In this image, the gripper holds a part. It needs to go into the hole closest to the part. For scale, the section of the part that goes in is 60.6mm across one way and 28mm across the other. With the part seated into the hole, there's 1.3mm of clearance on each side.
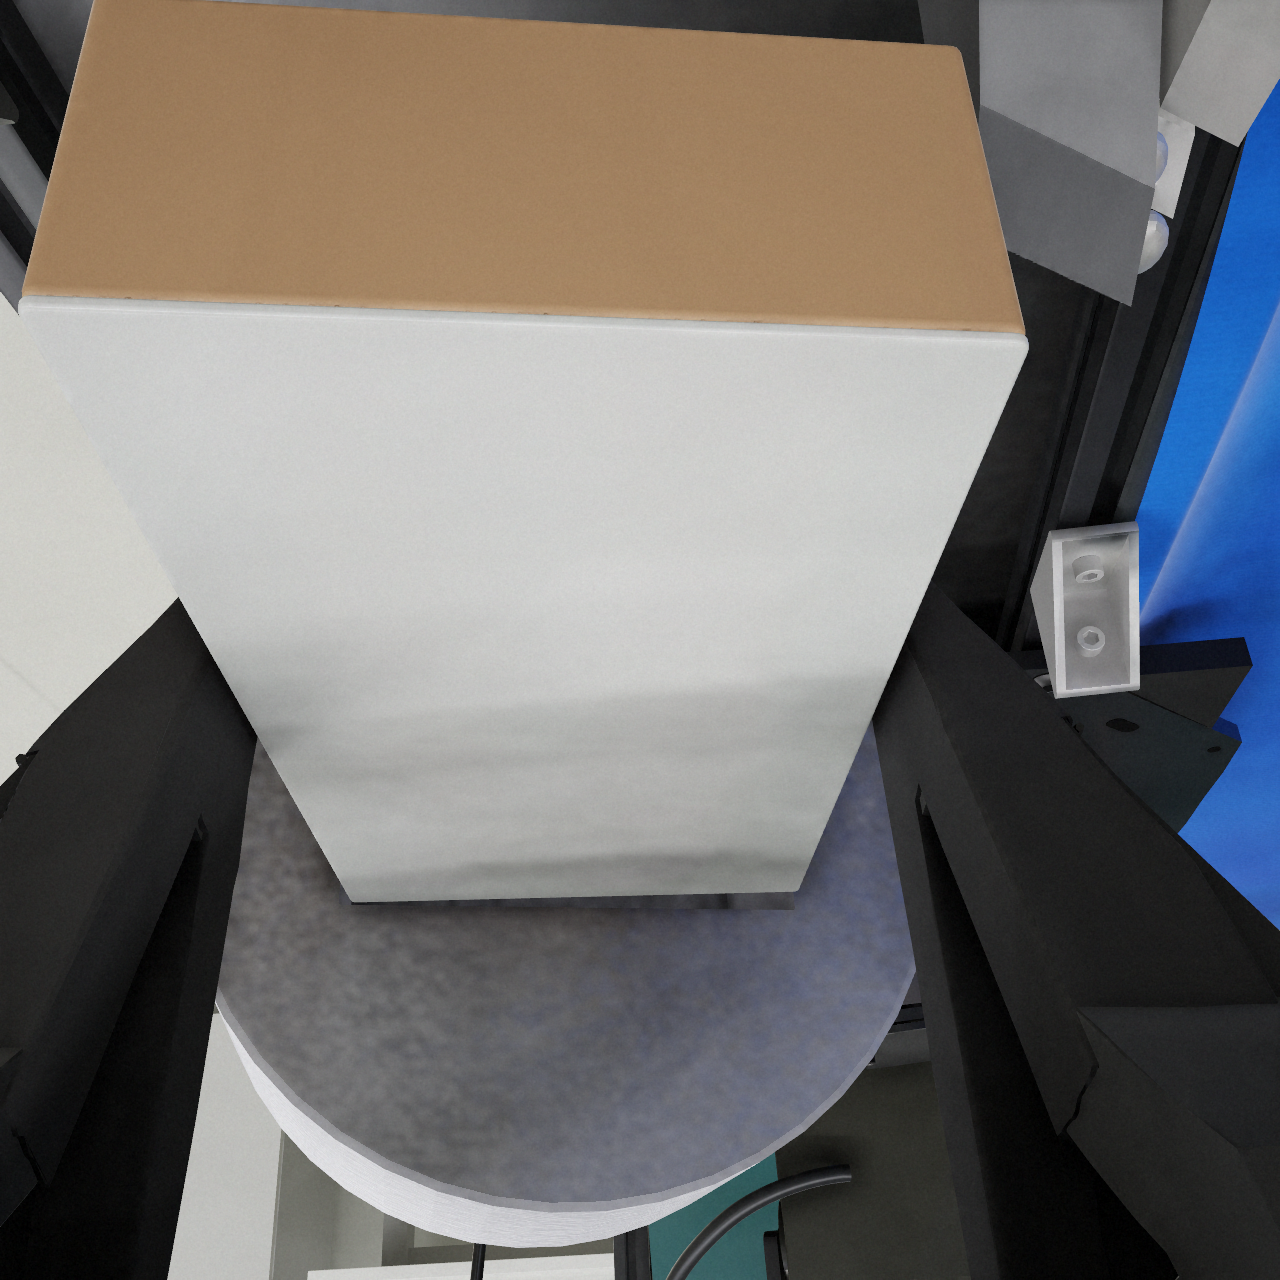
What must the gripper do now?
Tilt the part's rear end 7° to the right and 3° further from the camera, pivoting on its leading end. Shift the part 1.7 mm further from the camera. Then push it straight in.
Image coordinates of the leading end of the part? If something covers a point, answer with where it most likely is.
(575, 799)
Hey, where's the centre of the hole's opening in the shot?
(571, 803)
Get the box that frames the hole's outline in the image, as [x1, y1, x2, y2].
[338, 700, 795, 909]
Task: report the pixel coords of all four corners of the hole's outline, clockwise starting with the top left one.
(353, 700), (775, 715), (795, 909), (338, 904)
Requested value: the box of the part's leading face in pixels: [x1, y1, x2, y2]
[351, 705, 798, 903]
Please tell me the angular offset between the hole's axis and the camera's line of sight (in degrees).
23
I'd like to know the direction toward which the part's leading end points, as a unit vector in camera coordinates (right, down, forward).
[-0.04, 0.48, 0.88]
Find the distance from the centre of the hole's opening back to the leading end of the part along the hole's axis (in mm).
5.7
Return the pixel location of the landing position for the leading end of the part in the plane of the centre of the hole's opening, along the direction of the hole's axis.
(570, 815)
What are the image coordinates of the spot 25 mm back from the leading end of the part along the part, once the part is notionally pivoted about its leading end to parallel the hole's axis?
(600, 721)
